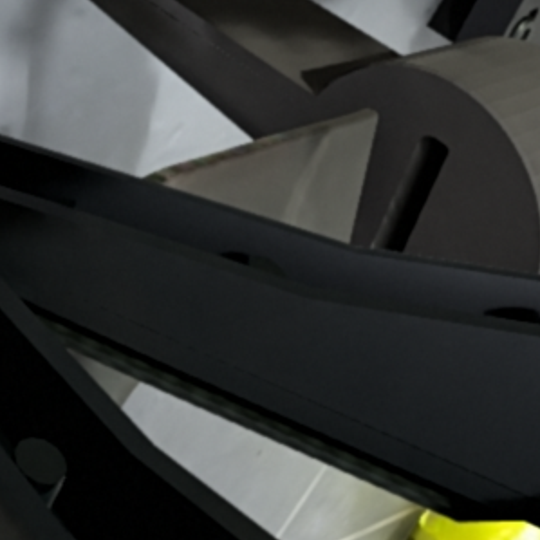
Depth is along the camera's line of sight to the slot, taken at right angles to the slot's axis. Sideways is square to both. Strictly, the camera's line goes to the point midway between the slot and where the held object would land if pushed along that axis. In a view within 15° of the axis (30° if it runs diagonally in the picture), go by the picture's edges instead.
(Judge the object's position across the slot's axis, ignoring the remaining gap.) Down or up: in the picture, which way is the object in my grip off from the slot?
up
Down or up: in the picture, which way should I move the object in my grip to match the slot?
down
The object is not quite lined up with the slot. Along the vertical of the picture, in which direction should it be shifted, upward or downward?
Downward
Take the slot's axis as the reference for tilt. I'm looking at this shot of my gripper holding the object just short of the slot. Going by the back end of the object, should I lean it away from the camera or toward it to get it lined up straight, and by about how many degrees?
Away from the camera, 4°
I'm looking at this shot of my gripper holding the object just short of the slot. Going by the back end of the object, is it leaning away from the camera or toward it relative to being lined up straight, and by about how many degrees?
Toward the camera, 4°
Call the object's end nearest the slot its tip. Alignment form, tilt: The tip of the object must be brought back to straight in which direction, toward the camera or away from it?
The tip must be brought back 4° toward the camera.
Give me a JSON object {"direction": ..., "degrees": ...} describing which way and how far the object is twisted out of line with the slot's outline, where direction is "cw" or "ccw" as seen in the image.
{"direction": "ccw", "degrees": 13}
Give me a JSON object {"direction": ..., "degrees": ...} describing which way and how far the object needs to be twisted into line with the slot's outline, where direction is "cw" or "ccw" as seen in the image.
{"direction": "cw", "degrees": 13}
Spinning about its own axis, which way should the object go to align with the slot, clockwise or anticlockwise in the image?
It should go clockwise.
